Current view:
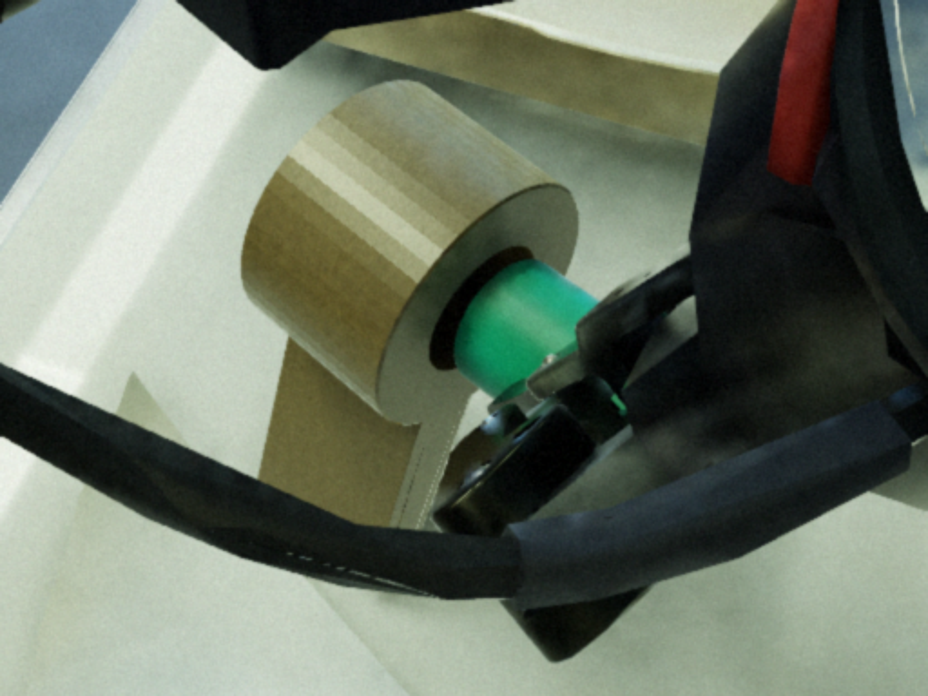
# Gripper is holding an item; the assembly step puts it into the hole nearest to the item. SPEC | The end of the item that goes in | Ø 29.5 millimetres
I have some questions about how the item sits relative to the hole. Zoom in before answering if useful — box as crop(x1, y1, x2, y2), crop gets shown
crop(310, 150, 650, 490)
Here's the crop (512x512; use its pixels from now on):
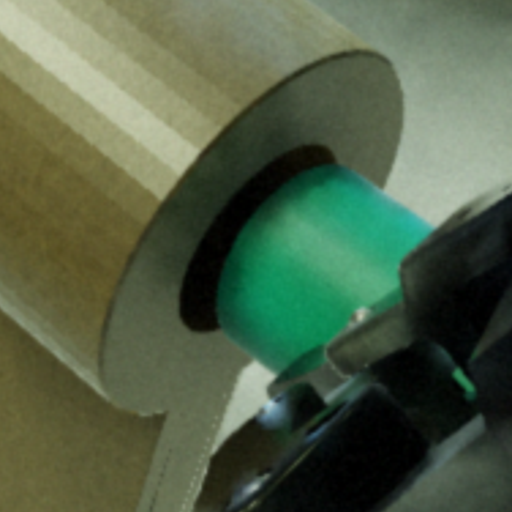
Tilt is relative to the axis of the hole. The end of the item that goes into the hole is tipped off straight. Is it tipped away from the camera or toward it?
away
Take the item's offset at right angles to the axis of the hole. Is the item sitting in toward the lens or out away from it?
in
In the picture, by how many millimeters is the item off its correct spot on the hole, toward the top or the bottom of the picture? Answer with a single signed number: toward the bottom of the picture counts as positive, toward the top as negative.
-1.0 mm
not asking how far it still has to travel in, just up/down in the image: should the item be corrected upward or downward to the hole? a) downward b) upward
a
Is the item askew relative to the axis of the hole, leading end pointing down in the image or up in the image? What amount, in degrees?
Down, 2.3°
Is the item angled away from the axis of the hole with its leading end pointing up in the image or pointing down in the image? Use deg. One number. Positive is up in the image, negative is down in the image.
-2.3
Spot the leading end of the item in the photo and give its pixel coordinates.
(290, 255)
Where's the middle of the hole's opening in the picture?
(259, 239)
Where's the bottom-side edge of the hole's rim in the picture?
(188, 329)
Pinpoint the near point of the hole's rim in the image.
(221, 209)
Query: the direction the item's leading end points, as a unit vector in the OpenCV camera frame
[-0.68, -0.50, 0.53]
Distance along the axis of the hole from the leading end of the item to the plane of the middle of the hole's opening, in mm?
6.9 mm
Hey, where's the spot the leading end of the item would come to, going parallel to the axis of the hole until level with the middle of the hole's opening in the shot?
(255, 227)
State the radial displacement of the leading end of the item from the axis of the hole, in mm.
3.9 mm
